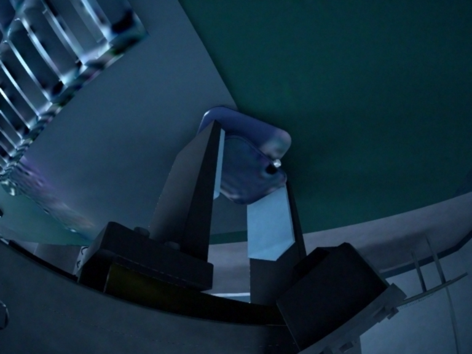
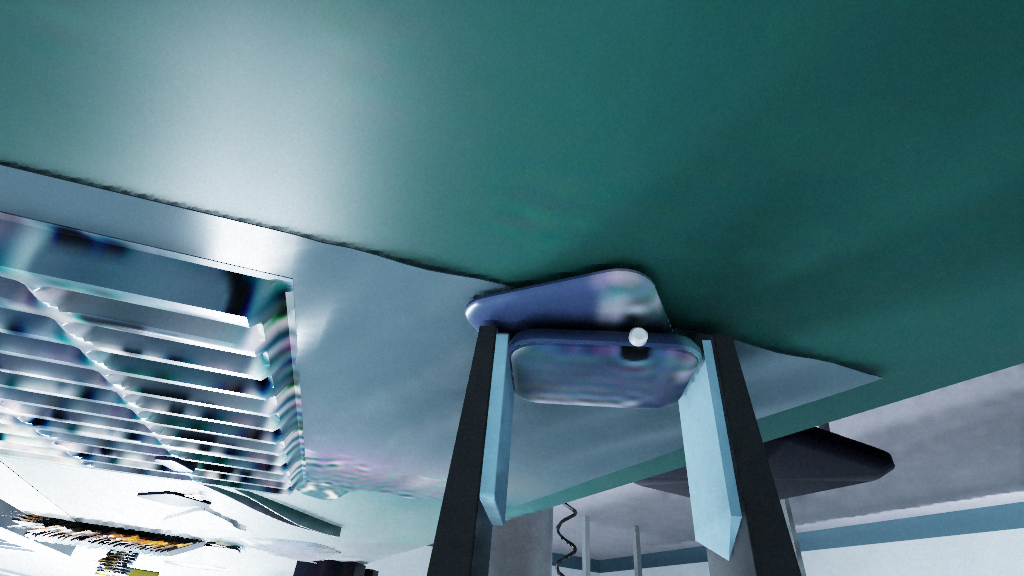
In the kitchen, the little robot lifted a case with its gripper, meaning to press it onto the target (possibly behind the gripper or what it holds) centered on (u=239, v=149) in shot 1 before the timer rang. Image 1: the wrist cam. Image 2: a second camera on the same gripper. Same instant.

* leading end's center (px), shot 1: (241, 168)
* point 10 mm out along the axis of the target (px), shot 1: (240, 162)
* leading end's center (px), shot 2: (599, 358)
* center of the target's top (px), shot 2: (570, 331)
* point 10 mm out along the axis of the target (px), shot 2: (569, 367)
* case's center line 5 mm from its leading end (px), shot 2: (599, 376)
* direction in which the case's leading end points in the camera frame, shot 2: [0.08, -0.82, 0.57]
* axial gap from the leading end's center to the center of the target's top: 4.0 mm
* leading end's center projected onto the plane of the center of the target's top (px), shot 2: (598, 344)
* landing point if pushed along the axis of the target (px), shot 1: (241, 163)
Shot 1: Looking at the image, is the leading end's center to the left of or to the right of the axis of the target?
right
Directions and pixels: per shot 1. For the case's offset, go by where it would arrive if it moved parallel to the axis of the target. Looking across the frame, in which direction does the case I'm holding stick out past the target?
To the right.
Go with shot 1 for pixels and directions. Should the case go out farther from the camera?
No
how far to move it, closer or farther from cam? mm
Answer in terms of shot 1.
closer, 9.7 mm
